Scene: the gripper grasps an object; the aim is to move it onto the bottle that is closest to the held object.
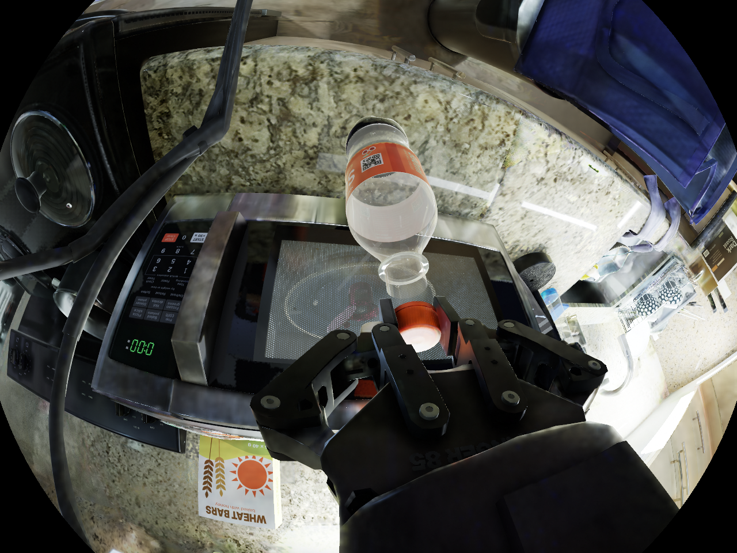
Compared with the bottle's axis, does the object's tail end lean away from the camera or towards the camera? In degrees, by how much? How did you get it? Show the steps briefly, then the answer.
If it were straight, the object would be seen about 63° from end-on
It's seen about 52° from end-on
Its tail end leans 63 - 52 = 11° towards the camera, so its leading end points away from the camera
Answer: 11° towards
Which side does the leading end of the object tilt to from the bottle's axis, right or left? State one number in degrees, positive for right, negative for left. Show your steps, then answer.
Leading end at (413, 317)
10 mm back along its center line: (415, 330)
If it were straight, that would be at (416, 332)
The difference has a component of 0.2 px left
At about 1.7 px/mm, that's 0.2 / 1.7 = 0.1 mm
Its tail end leans asin(0.1 / 10) = 1° that way, so its leading end points right
Answer: 1
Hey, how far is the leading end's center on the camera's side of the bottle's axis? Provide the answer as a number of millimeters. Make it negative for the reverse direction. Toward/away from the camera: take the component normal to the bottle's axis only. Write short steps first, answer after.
Leading end at (413, 317), bottle at (403, 270)
Gap along the axis ≈ 29.2 mm
Pushed straight on, it lands at (406, 278)
Its miss has a component of 8.4 px away from the camera
Scale that way ≈ 0.9 px/mm
Offset = 8.4 / 0.9 = 9.3 mm
Answer: -9.3
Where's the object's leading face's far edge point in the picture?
(415, 331)
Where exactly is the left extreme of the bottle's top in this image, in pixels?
(378, 275)
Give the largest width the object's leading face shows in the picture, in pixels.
48
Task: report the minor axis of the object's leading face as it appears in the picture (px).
30
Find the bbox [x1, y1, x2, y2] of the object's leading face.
[389, 301, 437, 331]
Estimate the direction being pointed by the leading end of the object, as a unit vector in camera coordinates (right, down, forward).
[-0.01, -0.67, 0.74]
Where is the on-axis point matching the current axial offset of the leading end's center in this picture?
(411, 310)
